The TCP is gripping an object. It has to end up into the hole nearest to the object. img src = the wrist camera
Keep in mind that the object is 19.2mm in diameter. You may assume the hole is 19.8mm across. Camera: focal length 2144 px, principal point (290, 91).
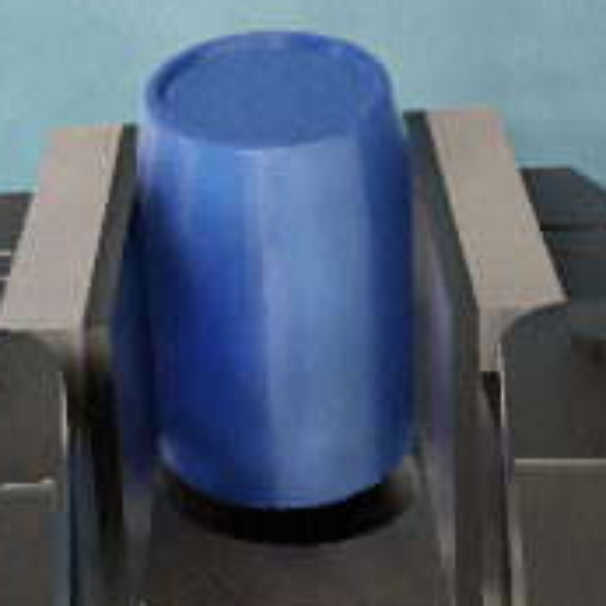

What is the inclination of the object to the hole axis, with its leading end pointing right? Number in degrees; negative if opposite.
4

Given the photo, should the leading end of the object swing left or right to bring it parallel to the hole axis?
Left

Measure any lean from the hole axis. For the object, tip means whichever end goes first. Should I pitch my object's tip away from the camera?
No.

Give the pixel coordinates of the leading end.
(287, 427)

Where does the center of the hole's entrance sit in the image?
(287, 473)

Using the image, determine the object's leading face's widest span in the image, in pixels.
259

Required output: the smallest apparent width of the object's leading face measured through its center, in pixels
161

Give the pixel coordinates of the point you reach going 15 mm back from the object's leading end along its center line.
(277, 258)

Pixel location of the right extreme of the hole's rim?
(420, 477)

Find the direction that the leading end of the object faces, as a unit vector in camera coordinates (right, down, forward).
[0.05, 0.87, 0.48]

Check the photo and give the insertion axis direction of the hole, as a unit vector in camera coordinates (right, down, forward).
[-0.03, 0.94, 0.35]

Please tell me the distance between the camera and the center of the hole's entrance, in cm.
16.3 cm

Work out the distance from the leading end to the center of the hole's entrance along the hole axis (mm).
4.0

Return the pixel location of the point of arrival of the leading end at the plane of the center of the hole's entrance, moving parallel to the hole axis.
(285, 474)

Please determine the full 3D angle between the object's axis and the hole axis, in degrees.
9
